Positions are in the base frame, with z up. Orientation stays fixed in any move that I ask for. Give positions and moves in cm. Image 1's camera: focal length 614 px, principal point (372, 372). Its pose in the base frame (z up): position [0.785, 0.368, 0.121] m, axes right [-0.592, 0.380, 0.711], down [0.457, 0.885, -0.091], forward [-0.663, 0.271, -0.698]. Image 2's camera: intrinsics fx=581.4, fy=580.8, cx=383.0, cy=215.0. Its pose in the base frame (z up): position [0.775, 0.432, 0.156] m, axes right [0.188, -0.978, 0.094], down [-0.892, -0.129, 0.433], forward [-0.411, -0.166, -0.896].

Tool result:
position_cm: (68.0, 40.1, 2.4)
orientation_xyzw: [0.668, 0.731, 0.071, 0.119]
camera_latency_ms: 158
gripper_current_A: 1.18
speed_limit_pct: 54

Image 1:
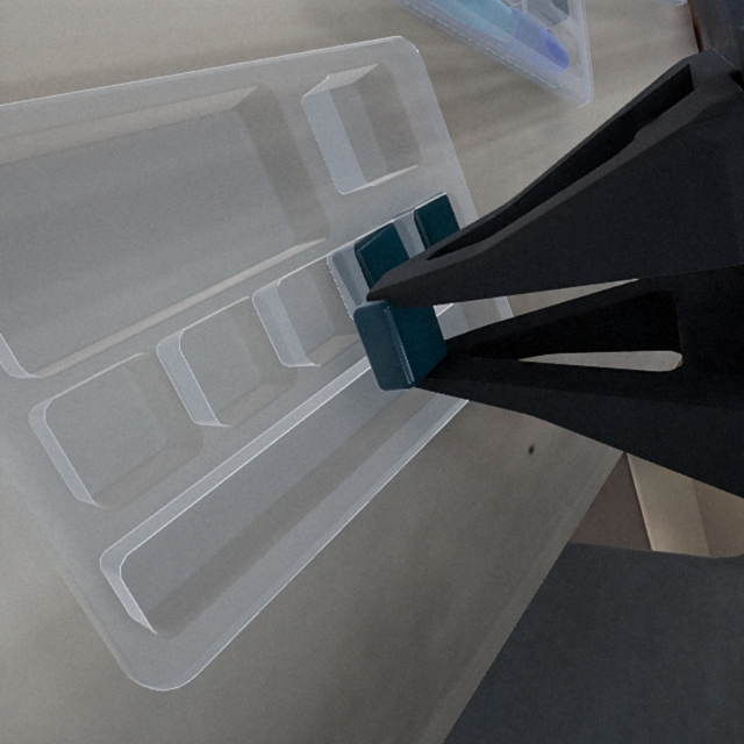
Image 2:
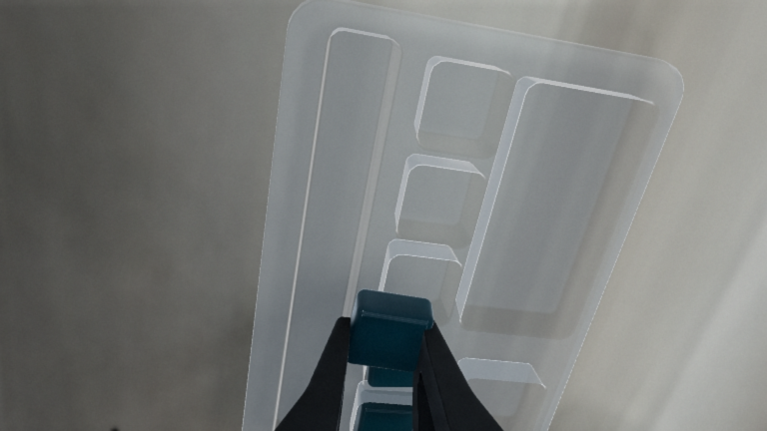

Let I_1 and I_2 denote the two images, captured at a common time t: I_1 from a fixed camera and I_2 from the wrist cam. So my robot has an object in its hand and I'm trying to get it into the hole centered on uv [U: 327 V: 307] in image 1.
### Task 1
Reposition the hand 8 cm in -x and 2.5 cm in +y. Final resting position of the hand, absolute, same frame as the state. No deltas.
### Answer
(60.0, 42.6, 2.4)
